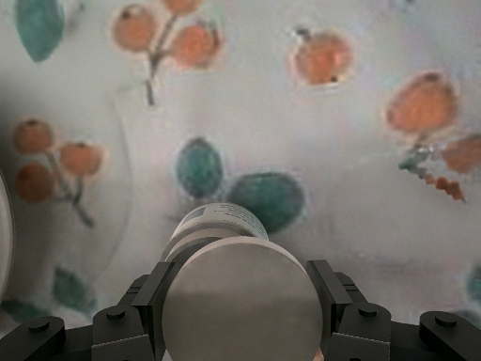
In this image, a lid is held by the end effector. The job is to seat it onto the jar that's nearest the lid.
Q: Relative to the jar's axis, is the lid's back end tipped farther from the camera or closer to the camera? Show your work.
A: If it were straight, the lid would be seen about 28° from end-on
It's seen about 20° from end-on
Its back end leans 28 - 20 = 8° closer to the camera, so its leading end points farther from the camera
Answer: closer
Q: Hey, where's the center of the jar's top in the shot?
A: (213, 291)
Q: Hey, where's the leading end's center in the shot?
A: (242, 309)
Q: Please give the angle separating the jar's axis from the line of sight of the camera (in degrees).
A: 26
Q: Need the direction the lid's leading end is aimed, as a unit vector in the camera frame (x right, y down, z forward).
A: [0.02, -0.04, 1.00]
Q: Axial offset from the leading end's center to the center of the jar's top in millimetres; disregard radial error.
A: 13.9 mm
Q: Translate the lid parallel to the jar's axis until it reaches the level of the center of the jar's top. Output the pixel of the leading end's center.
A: (242, 291)
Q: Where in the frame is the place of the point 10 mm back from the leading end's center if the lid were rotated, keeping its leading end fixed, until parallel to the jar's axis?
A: (242, 324)
